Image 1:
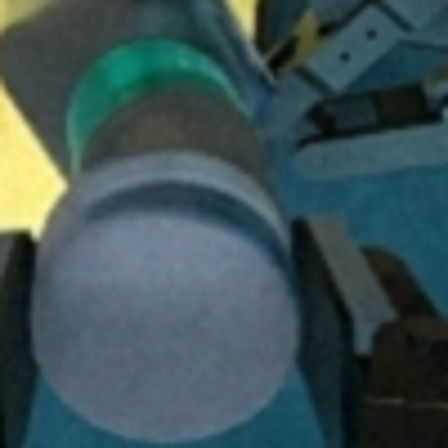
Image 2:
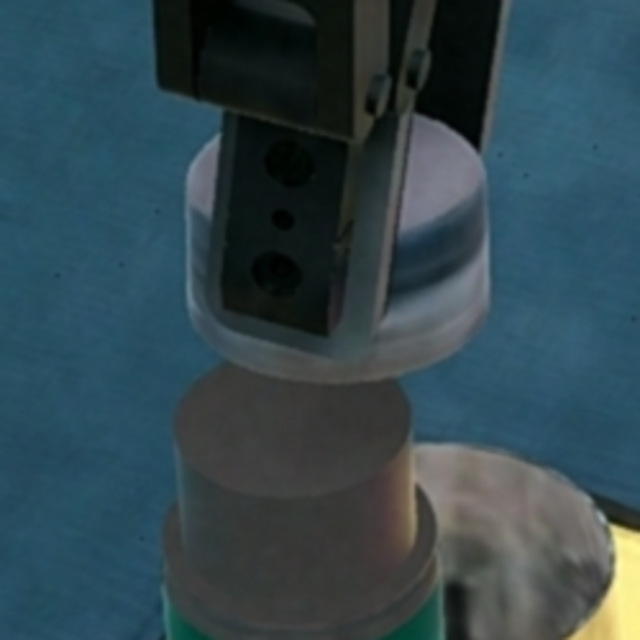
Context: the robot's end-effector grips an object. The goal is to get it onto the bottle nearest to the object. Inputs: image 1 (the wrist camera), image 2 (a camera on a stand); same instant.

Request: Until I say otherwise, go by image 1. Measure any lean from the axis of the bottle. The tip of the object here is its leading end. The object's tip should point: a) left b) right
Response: a
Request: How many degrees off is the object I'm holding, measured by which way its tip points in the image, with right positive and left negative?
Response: 6°
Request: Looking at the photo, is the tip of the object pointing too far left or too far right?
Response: It's pointing too far right.
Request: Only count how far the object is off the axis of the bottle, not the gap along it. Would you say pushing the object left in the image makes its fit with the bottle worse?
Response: Yes
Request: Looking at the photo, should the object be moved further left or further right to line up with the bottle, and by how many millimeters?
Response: Further right, 6.3 mm
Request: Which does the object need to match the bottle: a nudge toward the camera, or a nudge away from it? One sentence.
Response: It needs a nudge away from the camera.
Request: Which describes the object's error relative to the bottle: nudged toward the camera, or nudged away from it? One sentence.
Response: It's nudged toward the camera.
